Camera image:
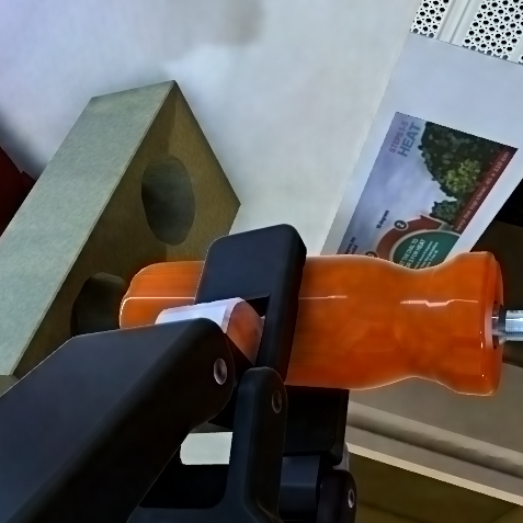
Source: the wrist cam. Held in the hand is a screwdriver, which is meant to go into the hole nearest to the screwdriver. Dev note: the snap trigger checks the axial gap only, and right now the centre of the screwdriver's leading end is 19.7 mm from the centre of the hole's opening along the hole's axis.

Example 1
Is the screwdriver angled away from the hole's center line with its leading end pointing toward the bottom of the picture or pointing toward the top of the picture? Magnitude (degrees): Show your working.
Leading end at (146, 319)
50 mm back along its center line: (325, 322)
If it were straight, that would be at (325, 319)
The difference has a component of 3.0 px toward the bottom of the picture
At about 4.45 px/mm, that's 3.0 / 4.45 = 0.7 mm
Its rear end leans asin(0.7 / 50) = 1° that way, so its leading end points toward the top of the picture
Answer: Up, 1 deg
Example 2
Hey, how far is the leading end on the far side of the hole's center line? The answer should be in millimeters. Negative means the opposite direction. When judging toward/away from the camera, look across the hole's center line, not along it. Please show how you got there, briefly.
Leading end at (146, 319), hole at (107, 326)
Gap along the axis ≈ 19.7 mm
Pushed straight in, it lands at (88, 319)
Its miss has a component of 19.1 px nearer to the camera
Scale that way ≈ 2.35 px/mm
Offset = 19.1 / 2.35 = 8.1 mm
Answer: -8.1
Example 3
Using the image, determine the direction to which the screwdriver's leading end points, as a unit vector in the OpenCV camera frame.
[-0.87, -0.01, 0.50]
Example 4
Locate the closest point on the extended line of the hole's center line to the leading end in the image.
(164, 326)
